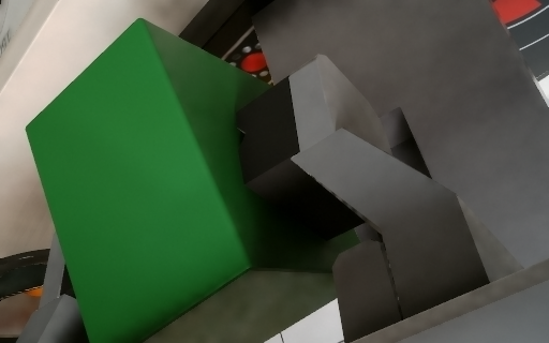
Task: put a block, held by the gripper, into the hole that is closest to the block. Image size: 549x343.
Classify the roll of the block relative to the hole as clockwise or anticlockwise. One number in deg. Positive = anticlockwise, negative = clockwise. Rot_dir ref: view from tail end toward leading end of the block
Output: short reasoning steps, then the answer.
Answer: Across its leading end, its midline runs from [228, 129] to [315, 312]
Matched to the hole, that would run from [237, 123] to [304, 317]
So it's rolled about 7° anticlockwise
Answer: 7
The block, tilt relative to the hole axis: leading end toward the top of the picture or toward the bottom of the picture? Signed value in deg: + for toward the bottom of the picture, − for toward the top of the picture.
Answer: -2
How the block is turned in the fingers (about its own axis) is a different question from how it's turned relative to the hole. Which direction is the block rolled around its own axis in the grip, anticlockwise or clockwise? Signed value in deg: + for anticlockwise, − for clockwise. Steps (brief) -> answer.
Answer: Across its leading end, its midline runs from [228, 129] to [315, 312]
Square in the fingers, that would run from [236, 124] to [306, 316]
So it's rolled about 6° anticlockwise
Answer: 6
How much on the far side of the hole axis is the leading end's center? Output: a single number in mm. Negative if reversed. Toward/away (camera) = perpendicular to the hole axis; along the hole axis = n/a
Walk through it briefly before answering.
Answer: Leading end at [269, 214], hole at [382, 192]
Gap along the axis ≈ 57.1 mm
Pushed straight in, it lands at [394, 247]
Its miss has a component of 29.6 px nearer to the camera
Scale that way ≈ 3.57 px/mm
Offset = 29.6 / 3.57 = 8.3 mm
Answer: -8.3
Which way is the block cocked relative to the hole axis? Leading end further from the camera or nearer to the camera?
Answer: further
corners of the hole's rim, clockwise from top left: [318, 153], [400, 106], [459, 240], [364, 282]
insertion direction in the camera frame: [0.55, 0.20, 0.81]
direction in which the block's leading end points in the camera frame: [0.52, 0.16, 0.84]
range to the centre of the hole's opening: 16.3 cm
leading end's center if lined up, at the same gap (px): [257, 139]
